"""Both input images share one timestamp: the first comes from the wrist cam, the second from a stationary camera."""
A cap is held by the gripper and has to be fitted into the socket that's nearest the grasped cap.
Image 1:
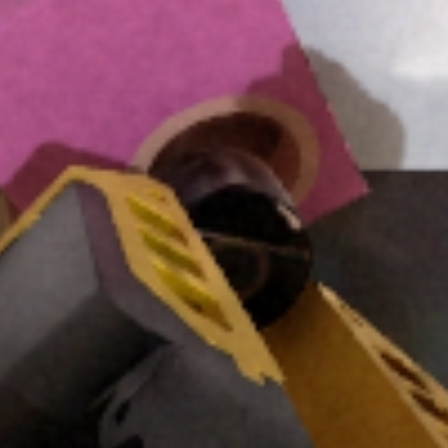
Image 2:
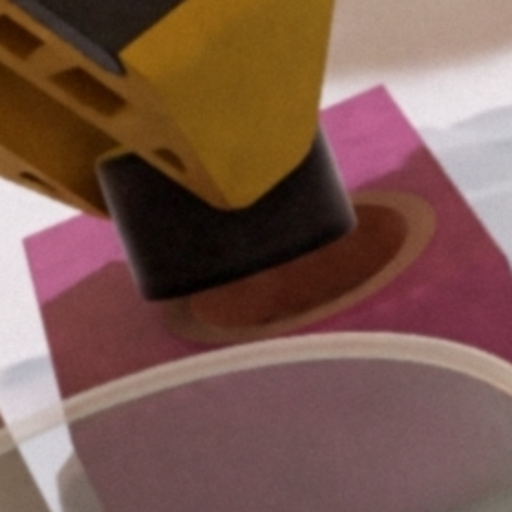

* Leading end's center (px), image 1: (208, 217)
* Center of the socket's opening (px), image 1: (223, 178)
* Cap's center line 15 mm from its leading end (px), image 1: (225, 256)
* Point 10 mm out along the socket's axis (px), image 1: (237, 212)
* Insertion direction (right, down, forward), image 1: [-0.20, -0.61, 0.77]
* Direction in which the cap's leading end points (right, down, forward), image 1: [-0.13, -0.38, 0.91]
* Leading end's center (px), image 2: (249, 261)
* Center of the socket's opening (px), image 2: (298, 264)
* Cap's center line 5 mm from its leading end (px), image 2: (236, 226)
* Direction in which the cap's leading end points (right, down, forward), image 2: [0.33, 0.92, 0.19]
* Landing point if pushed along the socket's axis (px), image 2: (261, 290)
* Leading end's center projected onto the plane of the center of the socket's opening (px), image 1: (202, 202)
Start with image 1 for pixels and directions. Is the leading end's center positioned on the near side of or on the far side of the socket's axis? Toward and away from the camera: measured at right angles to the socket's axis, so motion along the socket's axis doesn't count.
Far side
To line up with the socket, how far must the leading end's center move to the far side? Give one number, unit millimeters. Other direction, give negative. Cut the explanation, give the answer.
-4
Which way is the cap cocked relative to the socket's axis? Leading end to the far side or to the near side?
Far side
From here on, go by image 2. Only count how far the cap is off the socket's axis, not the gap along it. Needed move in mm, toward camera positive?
-3 mm
